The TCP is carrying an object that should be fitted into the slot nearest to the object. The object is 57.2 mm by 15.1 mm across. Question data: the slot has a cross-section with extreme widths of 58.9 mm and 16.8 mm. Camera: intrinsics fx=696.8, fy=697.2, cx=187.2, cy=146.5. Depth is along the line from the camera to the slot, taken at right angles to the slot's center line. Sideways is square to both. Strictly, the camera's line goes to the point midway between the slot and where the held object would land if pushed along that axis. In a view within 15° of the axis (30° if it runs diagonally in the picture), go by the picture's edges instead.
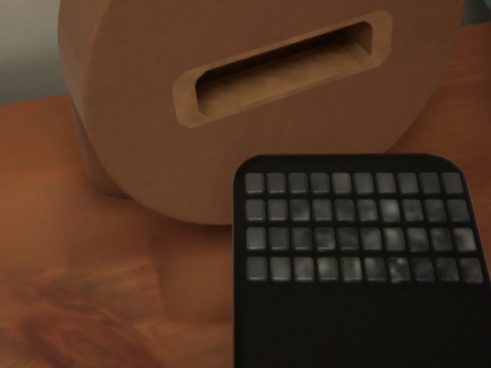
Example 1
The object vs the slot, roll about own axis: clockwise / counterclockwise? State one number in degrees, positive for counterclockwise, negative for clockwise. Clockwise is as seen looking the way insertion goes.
-2
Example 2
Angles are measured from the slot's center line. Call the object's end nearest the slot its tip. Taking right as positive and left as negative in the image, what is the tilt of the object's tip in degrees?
27°
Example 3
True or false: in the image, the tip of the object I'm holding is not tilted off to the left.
True
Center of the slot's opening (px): [286, 69]
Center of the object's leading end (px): [343, 163]
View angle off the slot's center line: 42 degrees
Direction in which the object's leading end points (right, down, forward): [0.03, -0.82, 0.58]
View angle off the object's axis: 57 degrees
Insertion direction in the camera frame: [-0.34, -0.58, 0.74]
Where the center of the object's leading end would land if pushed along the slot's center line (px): [270, 77]
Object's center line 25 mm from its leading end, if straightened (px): [398, 228]
